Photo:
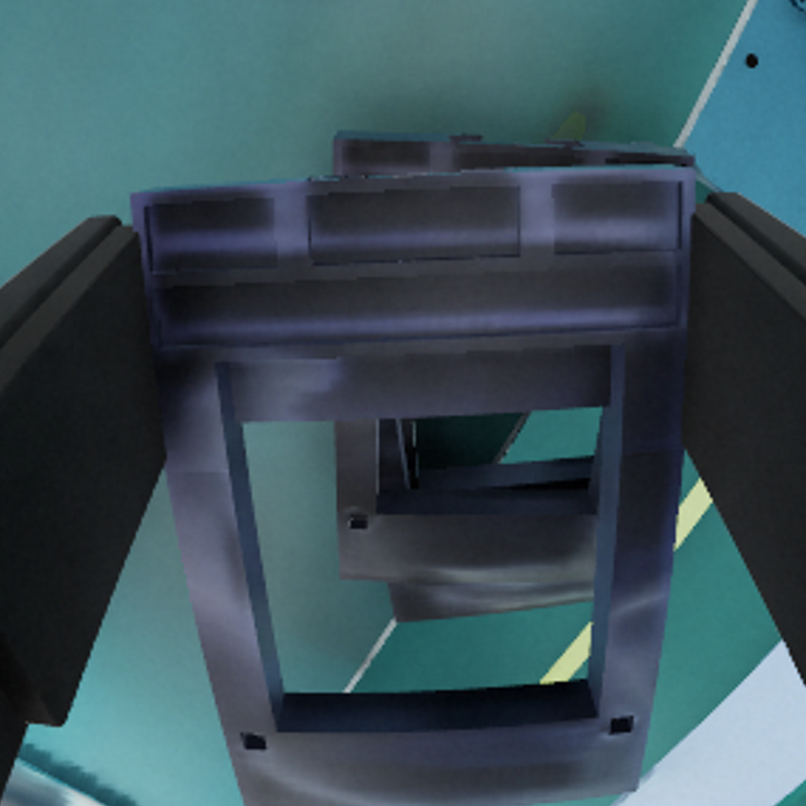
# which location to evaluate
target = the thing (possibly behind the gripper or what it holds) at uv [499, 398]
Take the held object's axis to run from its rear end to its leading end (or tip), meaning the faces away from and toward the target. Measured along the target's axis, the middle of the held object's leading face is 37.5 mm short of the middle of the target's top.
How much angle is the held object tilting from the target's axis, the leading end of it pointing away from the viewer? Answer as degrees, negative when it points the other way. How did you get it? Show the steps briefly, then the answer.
If it were straight, the held object would be seen about 40° from end-on
It's seen about 30° from end-on
Its rear end leans 40 - 30 = 10° toward the viewer, so its leading end points away from the viewer
So: 10
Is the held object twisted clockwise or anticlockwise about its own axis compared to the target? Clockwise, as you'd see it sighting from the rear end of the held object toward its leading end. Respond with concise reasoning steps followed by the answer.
Across its leading end, its midline runs from (201, 538) to (654, 517)
Matched to the target, that would run from (199, 523) to (652, 532)
So it's rolled about 4° anticlockwise
So: Anticlockwise
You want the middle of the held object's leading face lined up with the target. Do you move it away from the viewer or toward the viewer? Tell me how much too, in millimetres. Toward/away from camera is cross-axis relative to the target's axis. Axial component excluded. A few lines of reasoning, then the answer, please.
Leading end at (428, 535), target at (499, 398)
Gap along the axis ≈ 37.5 mm
Pushed straight on, it lands at (423, 379)
Its miss has a component of 27.7 px toward the viewer
Scale that way ≈ 5.57 px/mm
Offset = 27.7 / 5.57 = 5.0 mm
So: Away, 5.0 mm
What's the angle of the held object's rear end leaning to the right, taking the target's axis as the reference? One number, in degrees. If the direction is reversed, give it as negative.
1
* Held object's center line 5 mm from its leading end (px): (429, 558)
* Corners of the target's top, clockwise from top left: (330, 136), (697, 154), (617, 580), (337, 581)
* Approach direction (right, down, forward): [-0.01, -0.36, 0.93]
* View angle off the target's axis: 30 degrees
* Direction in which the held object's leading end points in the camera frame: [-0.02, -0.20, 0.98]
